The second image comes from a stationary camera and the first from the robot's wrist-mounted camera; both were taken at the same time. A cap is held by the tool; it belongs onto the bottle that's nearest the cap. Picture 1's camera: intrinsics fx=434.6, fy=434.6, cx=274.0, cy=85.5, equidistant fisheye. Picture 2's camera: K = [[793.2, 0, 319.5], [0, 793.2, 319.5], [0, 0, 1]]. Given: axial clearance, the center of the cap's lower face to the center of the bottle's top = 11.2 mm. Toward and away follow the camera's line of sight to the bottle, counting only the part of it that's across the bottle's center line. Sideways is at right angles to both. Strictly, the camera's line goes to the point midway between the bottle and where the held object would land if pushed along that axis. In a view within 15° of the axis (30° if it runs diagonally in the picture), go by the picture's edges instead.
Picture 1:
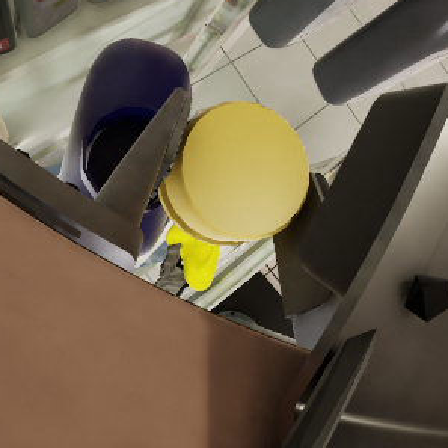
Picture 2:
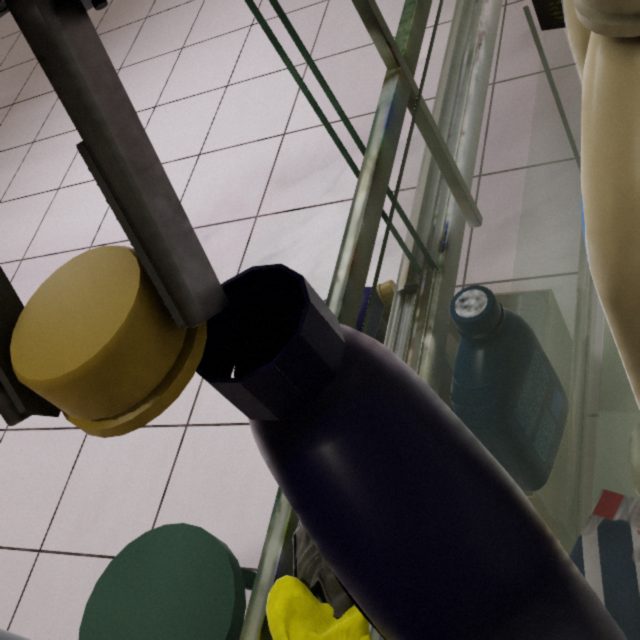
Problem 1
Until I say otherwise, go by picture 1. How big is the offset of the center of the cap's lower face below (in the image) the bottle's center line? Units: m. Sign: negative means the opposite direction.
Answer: 0.0072
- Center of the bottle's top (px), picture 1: (136, 155)
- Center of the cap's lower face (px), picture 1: (221, 179)
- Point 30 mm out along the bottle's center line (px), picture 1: (150, 136)
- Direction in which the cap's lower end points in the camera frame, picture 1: [-0.43, 0.34, 0.84]
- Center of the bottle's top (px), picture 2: (246, 320)
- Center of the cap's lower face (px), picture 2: (135, 360)
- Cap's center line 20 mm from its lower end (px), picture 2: (86, 320)
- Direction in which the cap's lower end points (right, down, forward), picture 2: [0.46, 0.55, 0.70]
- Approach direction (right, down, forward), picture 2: [0.46, 0.55, 0.70]
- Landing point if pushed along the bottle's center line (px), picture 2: (160, 381)
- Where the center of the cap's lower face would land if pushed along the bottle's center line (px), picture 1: (211, 183)

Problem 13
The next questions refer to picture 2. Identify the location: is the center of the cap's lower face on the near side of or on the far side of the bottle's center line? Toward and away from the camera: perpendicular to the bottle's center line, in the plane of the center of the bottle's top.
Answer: Far side

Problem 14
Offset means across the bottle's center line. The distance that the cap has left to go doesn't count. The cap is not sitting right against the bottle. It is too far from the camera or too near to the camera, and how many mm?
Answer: Too far from the camera, by 8.9 mm.
